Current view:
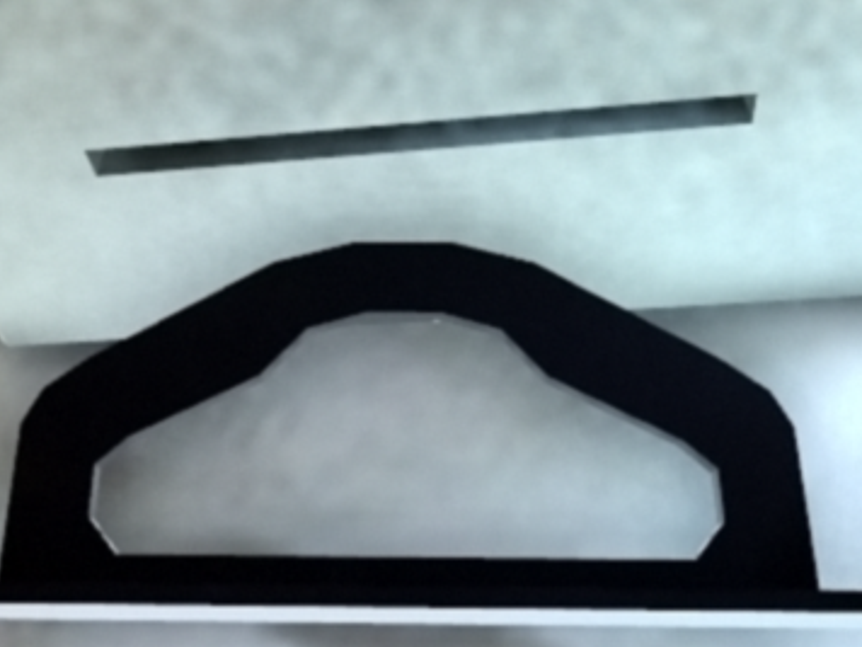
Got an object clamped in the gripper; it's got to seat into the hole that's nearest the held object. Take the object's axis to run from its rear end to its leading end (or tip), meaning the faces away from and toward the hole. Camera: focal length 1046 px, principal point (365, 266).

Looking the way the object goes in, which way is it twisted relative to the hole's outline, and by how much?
Clockwise, 7°
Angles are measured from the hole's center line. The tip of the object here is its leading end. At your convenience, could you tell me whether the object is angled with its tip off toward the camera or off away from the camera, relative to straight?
Toward
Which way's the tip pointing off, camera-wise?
Toward the camera.
